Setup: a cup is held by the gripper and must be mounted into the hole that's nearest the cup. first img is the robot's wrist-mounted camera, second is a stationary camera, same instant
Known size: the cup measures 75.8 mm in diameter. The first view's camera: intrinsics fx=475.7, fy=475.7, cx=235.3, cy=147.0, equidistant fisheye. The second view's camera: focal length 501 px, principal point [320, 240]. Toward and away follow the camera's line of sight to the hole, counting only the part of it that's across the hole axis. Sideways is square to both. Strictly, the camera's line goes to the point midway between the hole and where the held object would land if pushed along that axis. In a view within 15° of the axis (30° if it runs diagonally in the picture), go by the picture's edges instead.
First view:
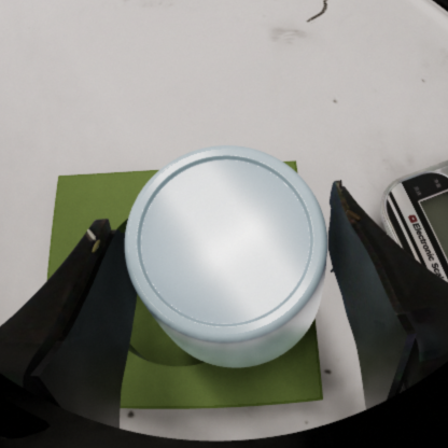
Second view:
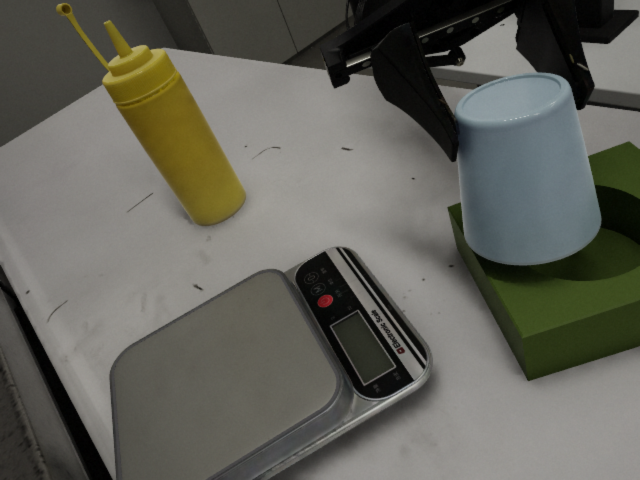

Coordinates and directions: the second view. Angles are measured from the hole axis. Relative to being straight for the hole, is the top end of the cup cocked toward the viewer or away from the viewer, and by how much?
Away from the viewer, 6°

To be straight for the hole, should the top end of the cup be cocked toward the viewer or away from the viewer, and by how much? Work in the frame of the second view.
Toward the viewer, 6°

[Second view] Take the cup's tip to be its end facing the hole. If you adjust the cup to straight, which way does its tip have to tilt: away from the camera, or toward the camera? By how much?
Away from the camera, 6 degrees

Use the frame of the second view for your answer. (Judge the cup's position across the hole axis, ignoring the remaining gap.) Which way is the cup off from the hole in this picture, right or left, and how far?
Left, 26.5 mm

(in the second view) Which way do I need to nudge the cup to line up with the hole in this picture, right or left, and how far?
Right, 26.5 mm

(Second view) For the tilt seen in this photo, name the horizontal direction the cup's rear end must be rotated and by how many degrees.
Right, 2°

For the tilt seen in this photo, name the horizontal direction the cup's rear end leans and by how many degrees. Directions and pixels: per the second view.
Left, 2°
